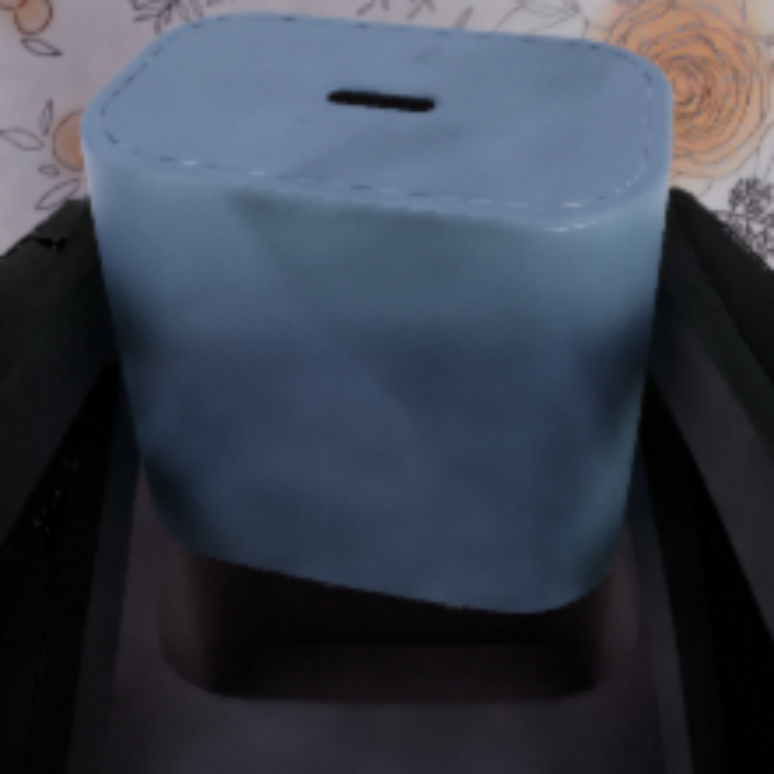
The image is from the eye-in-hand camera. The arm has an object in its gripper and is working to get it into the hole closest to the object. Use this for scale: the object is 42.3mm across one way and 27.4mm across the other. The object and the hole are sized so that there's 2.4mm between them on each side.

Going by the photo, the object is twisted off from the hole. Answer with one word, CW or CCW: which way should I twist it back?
CCW

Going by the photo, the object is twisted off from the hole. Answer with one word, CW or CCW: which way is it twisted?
CW

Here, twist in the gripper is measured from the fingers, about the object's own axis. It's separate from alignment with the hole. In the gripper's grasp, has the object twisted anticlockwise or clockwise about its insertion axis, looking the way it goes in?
Clockwise

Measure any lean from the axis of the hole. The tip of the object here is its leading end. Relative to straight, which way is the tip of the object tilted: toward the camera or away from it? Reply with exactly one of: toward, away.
away

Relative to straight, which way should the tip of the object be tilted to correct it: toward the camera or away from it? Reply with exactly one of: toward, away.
toward
